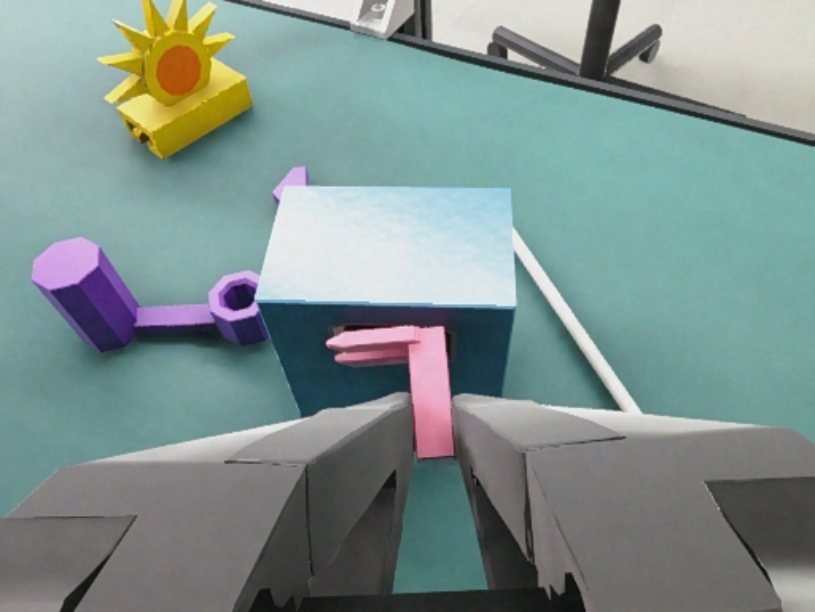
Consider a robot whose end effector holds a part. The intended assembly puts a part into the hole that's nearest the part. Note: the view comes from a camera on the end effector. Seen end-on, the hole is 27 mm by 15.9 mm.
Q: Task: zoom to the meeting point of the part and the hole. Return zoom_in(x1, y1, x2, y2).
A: zoom_in(200, 210, 480, 490)
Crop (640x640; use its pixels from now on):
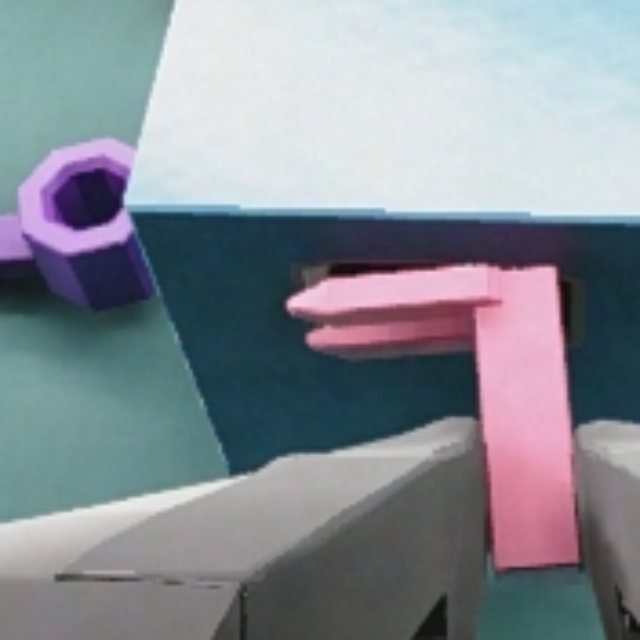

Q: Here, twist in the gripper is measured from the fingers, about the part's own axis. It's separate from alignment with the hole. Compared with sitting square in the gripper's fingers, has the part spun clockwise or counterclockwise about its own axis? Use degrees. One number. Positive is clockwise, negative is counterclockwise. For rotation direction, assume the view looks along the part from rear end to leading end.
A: 0

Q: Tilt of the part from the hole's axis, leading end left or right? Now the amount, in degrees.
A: Left, 8°

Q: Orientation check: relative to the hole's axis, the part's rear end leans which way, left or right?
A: Right

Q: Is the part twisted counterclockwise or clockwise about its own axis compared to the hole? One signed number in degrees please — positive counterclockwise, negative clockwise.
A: +2

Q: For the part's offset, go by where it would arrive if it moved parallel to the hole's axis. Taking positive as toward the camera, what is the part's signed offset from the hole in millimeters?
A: +8.4 mm

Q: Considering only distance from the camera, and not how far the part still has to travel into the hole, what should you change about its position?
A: Move it farther from the camera

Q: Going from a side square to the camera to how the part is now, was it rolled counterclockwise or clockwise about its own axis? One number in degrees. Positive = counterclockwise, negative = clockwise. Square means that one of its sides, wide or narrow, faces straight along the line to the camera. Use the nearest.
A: +5

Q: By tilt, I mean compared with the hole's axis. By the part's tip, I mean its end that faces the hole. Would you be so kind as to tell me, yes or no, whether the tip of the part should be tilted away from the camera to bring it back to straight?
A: Yes

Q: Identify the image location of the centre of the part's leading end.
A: (427, 297)

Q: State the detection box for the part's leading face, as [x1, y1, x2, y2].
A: [288, 264, 557, 329]

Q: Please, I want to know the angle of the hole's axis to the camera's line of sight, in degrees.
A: 57°

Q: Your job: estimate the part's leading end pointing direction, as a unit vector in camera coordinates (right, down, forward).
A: [-0.06, -0.91, 0.41]

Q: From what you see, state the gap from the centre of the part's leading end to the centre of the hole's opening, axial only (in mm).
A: 4.1 mm

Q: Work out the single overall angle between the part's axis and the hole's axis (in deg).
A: 14°
